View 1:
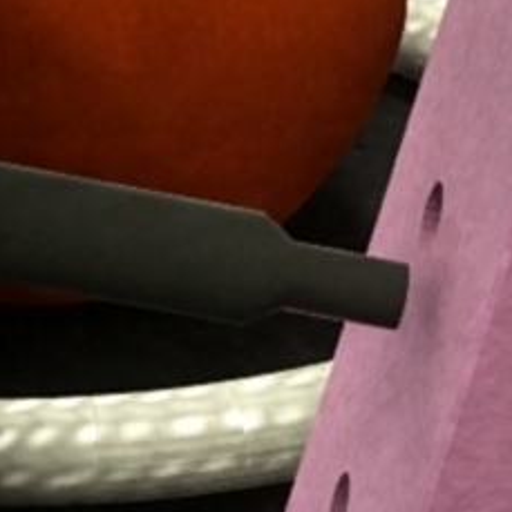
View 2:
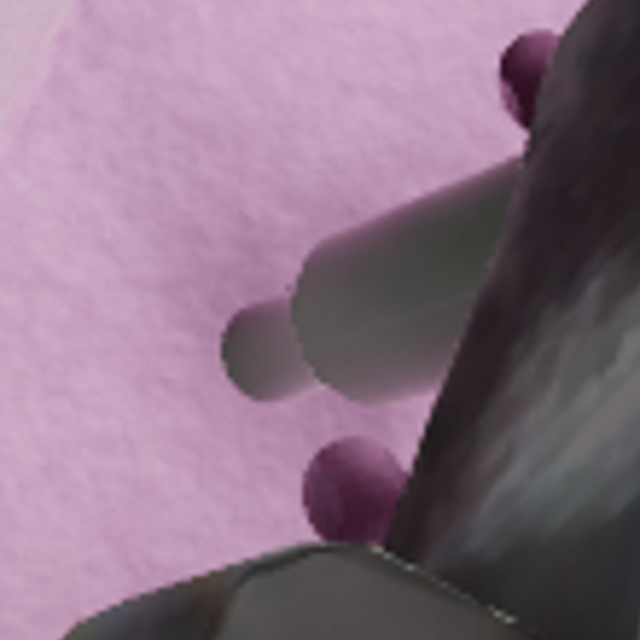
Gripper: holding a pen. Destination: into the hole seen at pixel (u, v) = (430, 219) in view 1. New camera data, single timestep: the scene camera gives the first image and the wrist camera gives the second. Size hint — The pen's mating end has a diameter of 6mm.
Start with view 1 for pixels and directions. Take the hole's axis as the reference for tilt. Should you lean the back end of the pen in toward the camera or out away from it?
toward

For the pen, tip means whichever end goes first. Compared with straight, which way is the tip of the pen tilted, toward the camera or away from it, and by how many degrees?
Toward the camera, 4°

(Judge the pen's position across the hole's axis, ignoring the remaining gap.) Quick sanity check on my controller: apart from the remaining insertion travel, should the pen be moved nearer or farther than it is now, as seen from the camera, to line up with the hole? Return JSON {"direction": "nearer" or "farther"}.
{"direction": "farther"}

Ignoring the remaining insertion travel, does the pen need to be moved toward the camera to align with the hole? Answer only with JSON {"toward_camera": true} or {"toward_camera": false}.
{"toward_camera": false}

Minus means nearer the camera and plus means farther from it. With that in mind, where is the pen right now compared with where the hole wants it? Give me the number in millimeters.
-7.4 mm

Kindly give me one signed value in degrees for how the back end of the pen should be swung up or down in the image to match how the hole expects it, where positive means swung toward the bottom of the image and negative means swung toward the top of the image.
-2°

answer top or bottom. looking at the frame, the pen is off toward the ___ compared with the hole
bottom

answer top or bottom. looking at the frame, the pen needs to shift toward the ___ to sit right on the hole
top

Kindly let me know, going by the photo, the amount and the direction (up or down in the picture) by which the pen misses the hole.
Down, 7.1 mm
